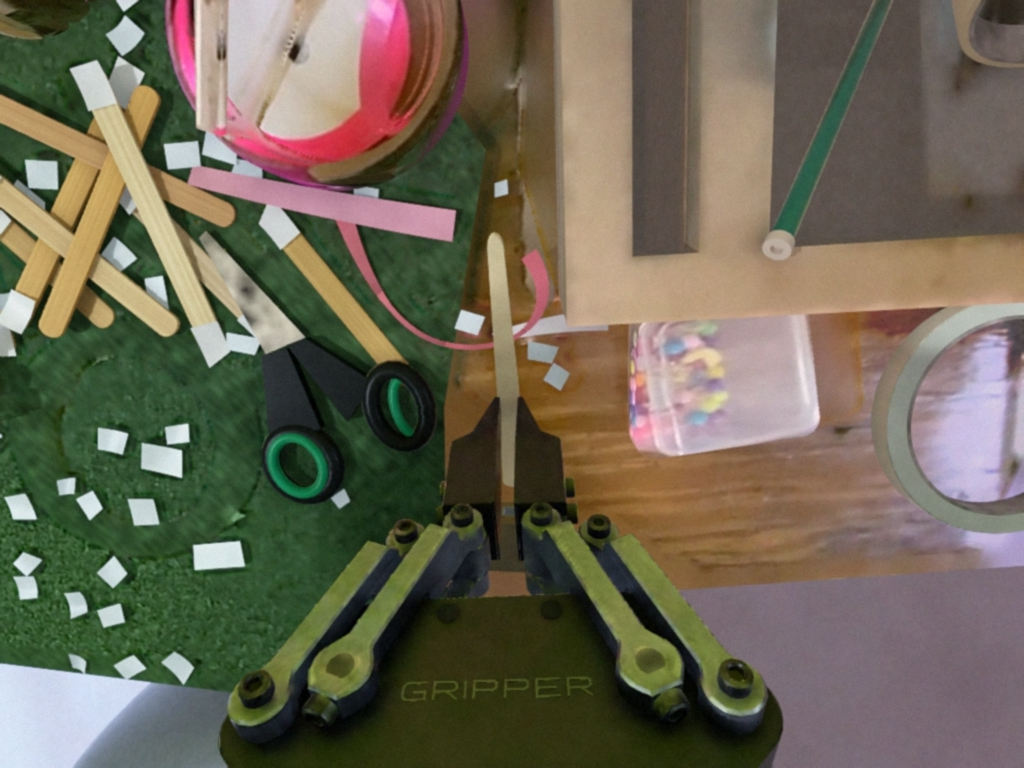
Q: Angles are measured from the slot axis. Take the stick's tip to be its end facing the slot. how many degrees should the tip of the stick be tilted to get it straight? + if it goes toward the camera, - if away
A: +5°
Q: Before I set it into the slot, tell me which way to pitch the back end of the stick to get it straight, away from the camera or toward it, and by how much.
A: Away from the camera by 5°
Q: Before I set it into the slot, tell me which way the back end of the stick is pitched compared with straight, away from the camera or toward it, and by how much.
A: Toward the camera by 5°
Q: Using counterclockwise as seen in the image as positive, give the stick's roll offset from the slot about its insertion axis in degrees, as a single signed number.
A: 6
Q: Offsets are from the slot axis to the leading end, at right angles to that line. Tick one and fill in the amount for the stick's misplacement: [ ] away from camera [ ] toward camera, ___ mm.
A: Away from camera, 1.9 mm
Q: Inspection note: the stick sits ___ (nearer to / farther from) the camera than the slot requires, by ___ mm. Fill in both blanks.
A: Farther from, 1.9 mm
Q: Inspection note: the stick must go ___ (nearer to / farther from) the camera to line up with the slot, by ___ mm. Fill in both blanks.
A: Nearer to, 1.9 mm
